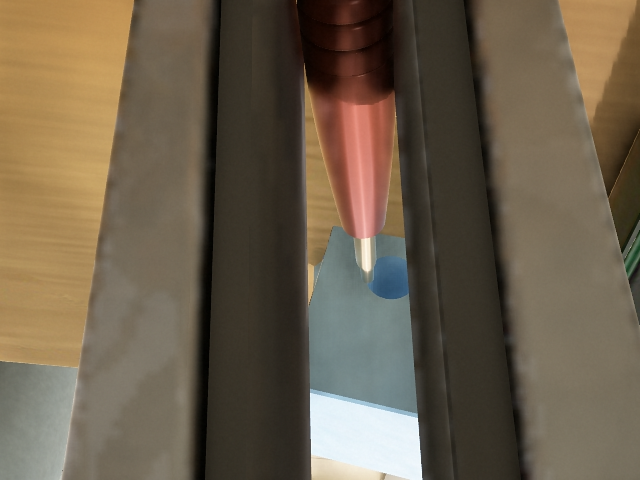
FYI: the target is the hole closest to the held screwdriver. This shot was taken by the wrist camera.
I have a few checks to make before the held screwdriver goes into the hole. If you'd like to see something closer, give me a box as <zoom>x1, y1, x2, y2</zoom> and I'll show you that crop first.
<zoom>260, 180, 460, 380</zoom>
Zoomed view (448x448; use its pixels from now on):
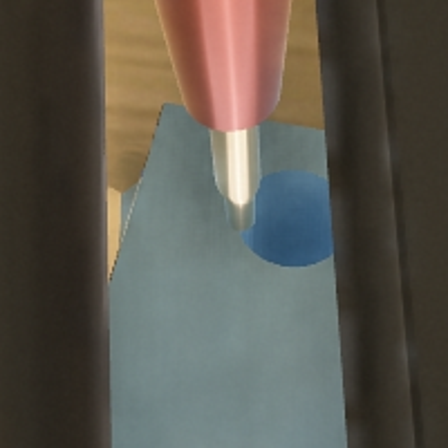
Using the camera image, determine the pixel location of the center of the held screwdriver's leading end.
(242, 231)
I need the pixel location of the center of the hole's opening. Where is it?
(293, 217)
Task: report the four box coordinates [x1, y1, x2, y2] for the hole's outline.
[237, 170, 349, 267]
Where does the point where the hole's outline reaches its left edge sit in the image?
(237, 216)
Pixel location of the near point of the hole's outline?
(293, 267)
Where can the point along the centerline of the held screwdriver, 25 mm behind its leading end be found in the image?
(227, 41)
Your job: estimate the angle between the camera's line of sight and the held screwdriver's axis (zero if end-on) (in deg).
29°
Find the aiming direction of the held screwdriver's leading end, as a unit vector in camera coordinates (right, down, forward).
[0.10, 0.54, 0.83]
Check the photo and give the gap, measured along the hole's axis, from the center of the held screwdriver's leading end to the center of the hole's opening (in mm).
1.7 mm
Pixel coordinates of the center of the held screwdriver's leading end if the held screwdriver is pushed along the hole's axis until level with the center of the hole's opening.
(242, 242)
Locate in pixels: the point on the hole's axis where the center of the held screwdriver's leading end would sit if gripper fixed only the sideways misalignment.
(293, 207)
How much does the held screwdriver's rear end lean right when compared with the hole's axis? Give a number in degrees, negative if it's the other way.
-1
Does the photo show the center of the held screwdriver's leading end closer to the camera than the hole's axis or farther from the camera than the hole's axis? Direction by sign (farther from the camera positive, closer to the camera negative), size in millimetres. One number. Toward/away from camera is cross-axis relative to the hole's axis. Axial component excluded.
-2.3
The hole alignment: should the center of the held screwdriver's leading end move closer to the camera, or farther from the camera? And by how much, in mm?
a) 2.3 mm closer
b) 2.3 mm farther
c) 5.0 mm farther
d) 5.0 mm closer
b
